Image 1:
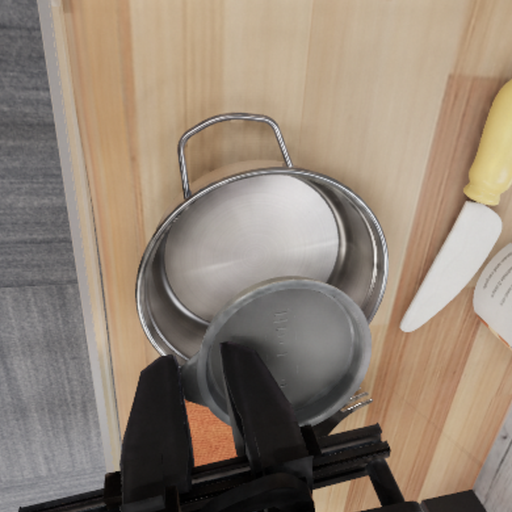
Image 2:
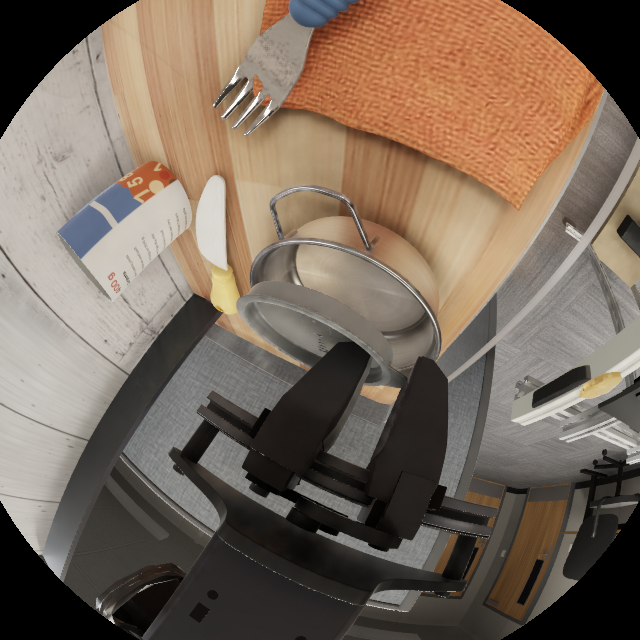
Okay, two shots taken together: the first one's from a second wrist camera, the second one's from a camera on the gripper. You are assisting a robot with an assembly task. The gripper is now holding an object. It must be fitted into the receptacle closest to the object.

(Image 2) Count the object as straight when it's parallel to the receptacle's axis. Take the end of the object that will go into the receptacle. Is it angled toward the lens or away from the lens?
Toward the lens
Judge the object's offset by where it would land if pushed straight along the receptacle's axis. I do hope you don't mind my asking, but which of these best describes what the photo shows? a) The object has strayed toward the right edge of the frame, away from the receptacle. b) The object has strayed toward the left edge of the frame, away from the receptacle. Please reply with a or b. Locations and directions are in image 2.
b
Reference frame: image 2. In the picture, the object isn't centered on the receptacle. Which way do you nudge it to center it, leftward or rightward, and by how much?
Rightward, 5.6 mm
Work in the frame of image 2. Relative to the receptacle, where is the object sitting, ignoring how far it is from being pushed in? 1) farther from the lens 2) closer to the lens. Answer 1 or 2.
2
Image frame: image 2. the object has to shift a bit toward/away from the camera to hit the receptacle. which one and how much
away, 15.6 mm
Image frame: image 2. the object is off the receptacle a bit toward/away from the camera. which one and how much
toward, 15.6 mm
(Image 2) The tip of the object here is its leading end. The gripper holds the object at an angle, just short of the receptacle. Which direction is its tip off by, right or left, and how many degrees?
Left, 2 degrees
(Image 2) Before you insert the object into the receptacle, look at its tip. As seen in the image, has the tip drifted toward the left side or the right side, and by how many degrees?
The left side, 2 degrees
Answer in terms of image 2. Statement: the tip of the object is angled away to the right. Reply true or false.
false
